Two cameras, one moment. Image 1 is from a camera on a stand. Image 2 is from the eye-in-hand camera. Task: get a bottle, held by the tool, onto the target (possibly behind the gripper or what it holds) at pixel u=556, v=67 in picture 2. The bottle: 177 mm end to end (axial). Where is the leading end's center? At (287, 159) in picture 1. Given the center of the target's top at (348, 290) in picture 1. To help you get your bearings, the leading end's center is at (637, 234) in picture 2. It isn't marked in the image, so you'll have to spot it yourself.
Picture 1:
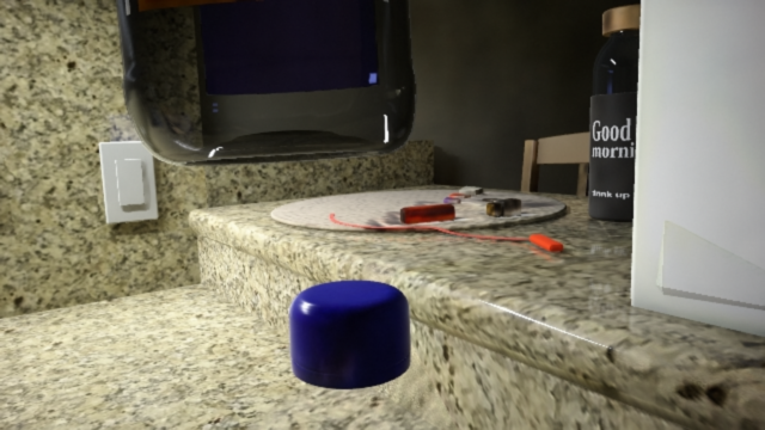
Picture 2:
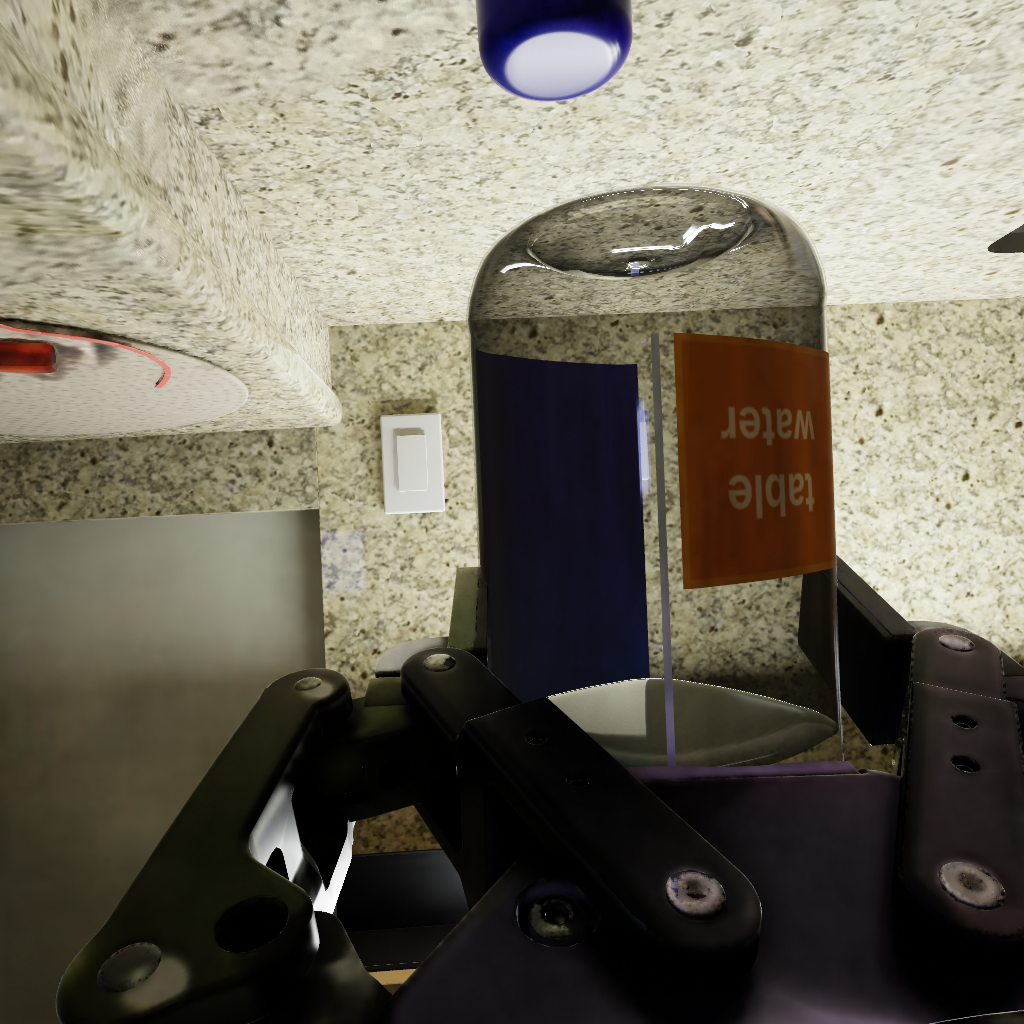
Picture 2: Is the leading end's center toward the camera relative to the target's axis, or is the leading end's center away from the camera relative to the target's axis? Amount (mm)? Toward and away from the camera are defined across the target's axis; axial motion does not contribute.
4 mm away
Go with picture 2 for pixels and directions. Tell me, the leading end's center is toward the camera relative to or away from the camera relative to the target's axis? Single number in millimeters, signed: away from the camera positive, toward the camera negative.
+4
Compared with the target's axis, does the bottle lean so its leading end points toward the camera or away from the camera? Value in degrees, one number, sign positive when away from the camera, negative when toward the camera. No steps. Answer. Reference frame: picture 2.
-4
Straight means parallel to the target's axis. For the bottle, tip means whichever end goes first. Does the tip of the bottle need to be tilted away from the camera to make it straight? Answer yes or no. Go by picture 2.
yes
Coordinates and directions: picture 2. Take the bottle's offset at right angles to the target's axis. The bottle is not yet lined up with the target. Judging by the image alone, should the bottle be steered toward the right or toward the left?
Toward the left
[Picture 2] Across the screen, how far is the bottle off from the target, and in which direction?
14 mm to the right
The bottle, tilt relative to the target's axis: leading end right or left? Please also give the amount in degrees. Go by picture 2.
1 deg right
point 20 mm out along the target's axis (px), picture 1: (345, 212)
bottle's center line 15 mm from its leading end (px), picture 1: (282, 95)
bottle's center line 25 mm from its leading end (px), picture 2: (642, 359)
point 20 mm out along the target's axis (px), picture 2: (562, 165)
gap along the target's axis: 34 mm
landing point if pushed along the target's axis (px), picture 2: (627, 70)
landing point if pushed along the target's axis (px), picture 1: (294, 300)
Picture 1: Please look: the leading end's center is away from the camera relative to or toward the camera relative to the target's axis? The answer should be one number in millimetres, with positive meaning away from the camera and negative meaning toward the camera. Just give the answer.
-6
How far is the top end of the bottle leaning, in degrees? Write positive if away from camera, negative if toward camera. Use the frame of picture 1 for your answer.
+4°
